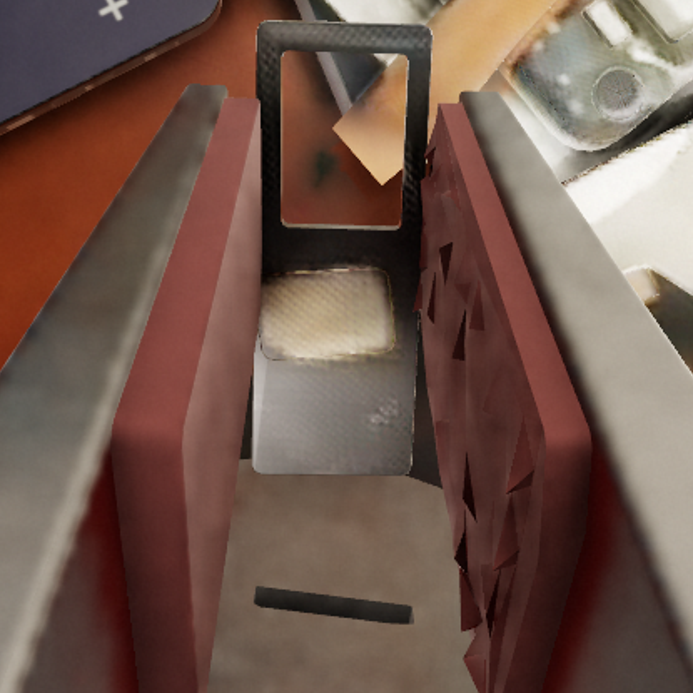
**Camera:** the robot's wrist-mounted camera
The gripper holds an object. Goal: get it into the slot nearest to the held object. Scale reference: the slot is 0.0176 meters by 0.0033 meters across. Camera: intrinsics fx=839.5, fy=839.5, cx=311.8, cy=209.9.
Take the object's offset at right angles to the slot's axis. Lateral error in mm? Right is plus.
-2 mm
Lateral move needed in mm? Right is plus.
2 mm
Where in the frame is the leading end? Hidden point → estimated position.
[331, 474]
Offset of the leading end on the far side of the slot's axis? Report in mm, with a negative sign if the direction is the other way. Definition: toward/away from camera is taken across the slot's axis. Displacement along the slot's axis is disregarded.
-4
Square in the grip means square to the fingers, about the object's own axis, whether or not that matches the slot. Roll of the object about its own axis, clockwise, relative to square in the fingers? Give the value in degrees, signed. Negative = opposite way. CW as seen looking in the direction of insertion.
+2
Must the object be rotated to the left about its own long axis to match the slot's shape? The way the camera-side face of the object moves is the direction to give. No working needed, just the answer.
no
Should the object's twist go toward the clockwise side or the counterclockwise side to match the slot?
counterclockwise
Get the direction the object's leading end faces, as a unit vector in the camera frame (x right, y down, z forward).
[-0.01, 0.98, 0.22]
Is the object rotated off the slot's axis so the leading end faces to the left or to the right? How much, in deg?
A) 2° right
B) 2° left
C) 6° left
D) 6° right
D
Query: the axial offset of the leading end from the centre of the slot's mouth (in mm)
18
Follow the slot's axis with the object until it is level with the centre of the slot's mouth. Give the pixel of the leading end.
[309, 625]
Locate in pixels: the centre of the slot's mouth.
[333, 605]
